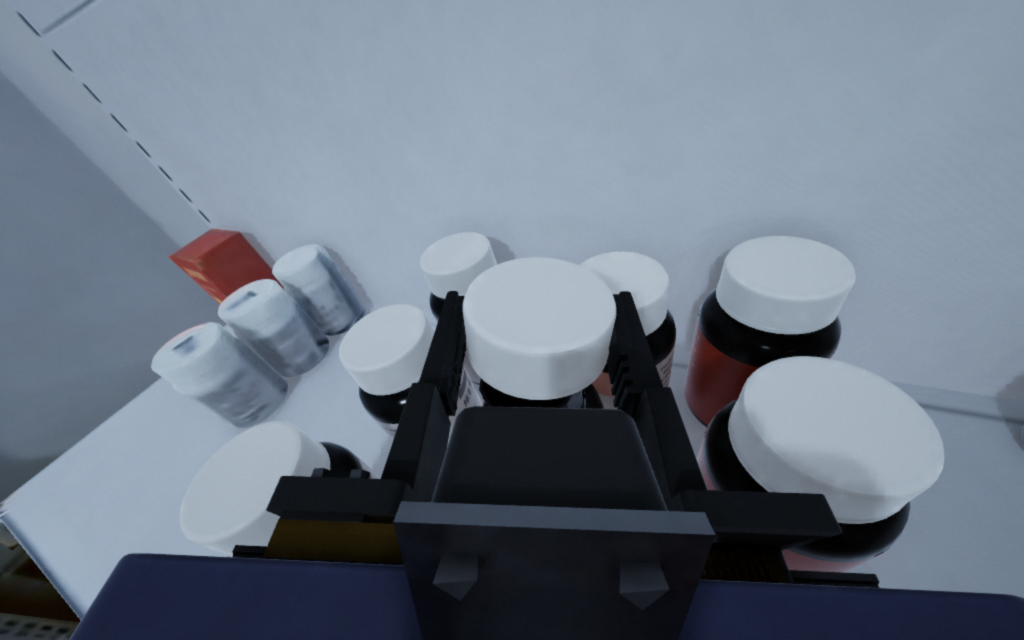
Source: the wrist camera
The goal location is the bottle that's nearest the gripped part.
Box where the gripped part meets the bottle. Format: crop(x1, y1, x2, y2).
crop(420, 260, 690, 530)
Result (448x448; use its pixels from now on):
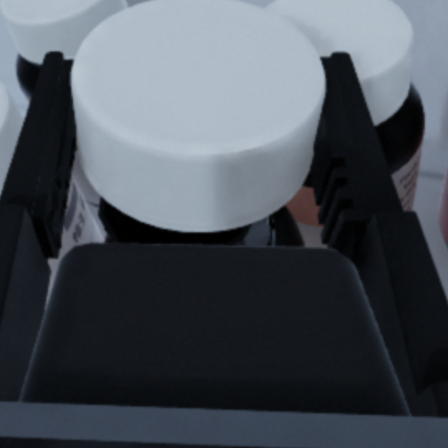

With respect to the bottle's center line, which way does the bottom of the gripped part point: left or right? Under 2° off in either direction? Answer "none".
left

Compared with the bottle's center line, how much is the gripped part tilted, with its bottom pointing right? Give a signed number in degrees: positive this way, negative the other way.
-12

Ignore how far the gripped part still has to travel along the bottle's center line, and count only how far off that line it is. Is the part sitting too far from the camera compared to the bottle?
No

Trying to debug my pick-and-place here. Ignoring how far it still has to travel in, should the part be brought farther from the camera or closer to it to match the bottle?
Farther
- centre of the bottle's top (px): (179, 191)
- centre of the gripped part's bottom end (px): (193, 134)
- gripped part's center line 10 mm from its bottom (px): (195, 98)
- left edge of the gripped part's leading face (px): (77, 149)
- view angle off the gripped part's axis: 44°
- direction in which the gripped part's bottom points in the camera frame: [0.02, 0.74, 0.67]
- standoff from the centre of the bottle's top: 26.5 mm
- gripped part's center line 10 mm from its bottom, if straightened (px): (185, 100)
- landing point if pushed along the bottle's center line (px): (212, 208)
